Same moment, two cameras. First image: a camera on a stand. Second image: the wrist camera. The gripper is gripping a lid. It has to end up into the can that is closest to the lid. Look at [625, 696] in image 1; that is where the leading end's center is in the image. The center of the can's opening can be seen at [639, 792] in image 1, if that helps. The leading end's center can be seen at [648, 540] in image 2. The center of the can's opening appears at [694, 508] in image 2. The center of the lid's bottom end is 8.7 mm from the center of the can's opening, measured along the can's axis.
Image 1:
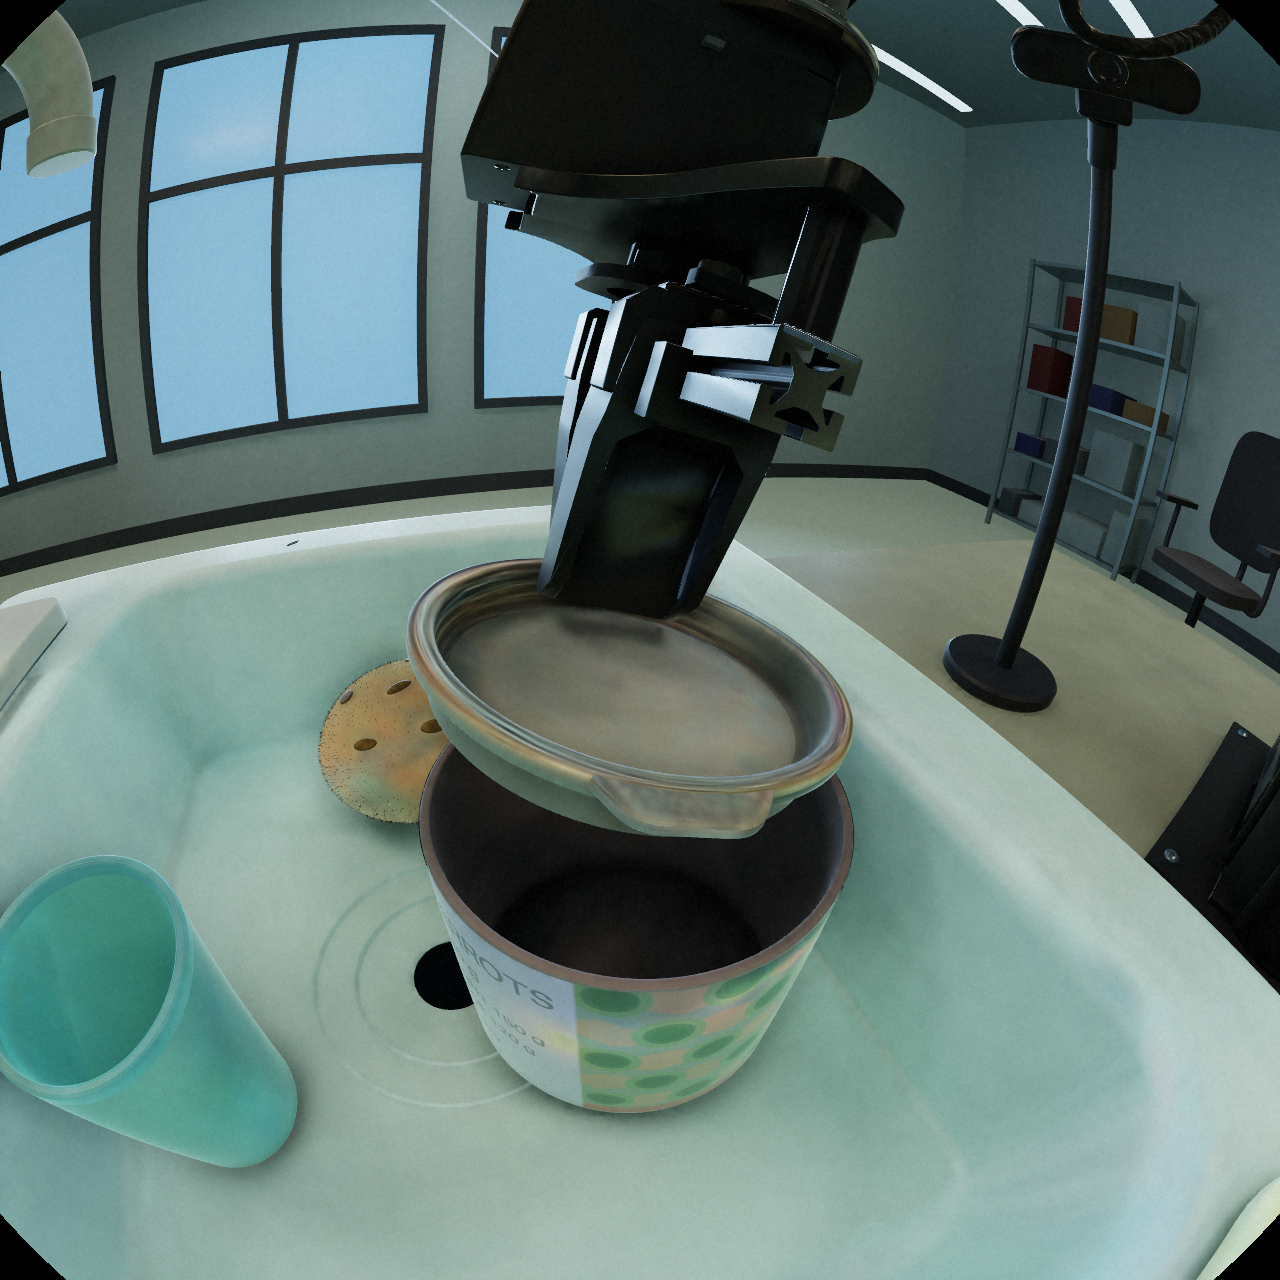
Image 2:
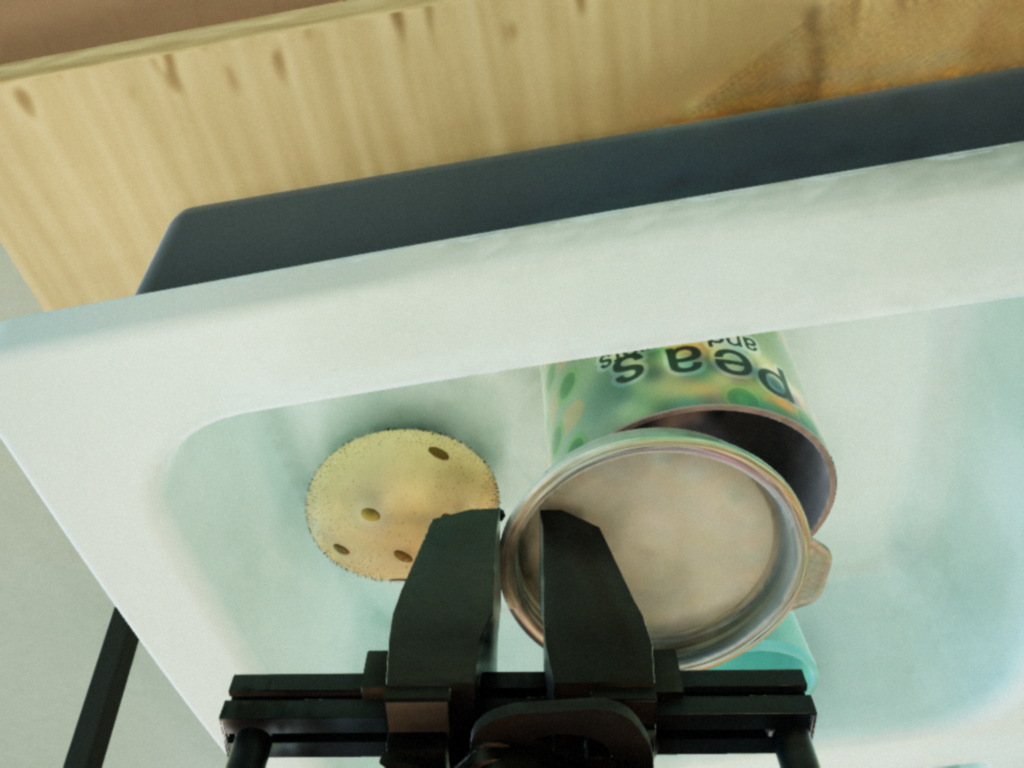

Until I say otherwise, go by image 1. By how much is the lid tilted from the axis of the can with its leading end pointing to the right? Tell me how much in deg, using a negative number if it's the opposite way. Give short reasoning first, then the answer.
Leading end at [625, 696]
10 mm back along its center line: [641, 637]
If it were straight, that would be at [628, 638]
The difference has a component of 13.6 px to the right
At about 7.1 px/mm, that's 13.6 / 7.1 = 1.9 mm
Its back end leans asin(1.9 / 10) = 11° that way, so its leading end points to the left
Answer: -11
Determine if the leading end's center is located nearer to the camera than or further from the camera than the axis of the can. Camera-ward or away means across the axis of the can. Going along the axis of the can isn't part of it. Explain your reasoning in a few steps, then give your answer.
Image 1: leading end at [625, 696], can at [639, 792]
Image 2: leading end at [648, 540], can at [694, 508]
Let g be the gap along the axis, d the offset away from image 1's camera, and s the offset to the right in image 1
s ≈ -2.9 mm
In image 1 it looks 14.0 mm out along the axis: 0.71 g + 0.7 d + 0.02 s = 14.0
In image 2 it looks 4.8 mm out along the axis: 0.77 g - 0.32 d - 0.55 s = 4.8
Solving: g = 8.8 mm, d = 11.2 mm
Answer: Further
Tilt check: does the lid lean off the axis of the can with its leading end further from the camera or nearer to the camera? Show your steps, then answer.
Leading end at [625, 696]
10 mm back along its center line: [641, 637]
If it were straight, that would be at [628, 638]
The difference has a component of 3.0 px further from the camera
At about 3.51 px/mm, that's 3.0 / 3.51 = 0.9 mm
Its back end leans asin(0.9 / 10) = 5° that way, so its leading end points nearer to the camera
Answer: Nearer
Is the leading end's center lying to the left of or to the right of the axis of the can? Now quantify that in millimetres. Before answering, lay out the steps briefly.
Leading end at [625, 696], can at [639, 792]
Gap along the axis ≈ 8.7 mm
Pushed straight in, it lands at [622, 741]
Its miss has a component of 19.5 px to the left
Scale that way ≈ 6.67 px/mm
Offset = 19.5 / 6.67 = 2.9 mm
Answer: Left, 2.9 mm
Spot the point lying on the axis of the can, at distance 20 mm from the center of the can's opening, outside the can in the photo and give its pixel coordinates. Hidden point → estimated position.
[648, 675]
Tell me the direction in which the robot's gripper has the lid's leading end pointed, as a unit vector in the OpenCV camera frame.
[-0.25, 0.88, 0.41]
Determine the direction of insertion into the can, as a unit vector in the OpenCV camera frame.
[-0.06, 0.87, 0.50]
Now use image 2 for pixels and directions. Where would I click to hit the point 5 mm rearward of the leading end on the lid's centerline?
[651, 555]
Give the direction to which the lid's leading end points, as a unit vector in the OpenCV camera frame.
[0.00, -0.50, 0.87]
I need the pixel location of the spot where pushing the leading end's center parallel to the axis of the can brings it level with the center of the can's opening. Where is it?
[643, 509]
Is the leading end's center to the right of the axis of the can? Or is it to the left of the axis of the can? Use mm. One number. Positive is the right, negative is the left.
-11.2
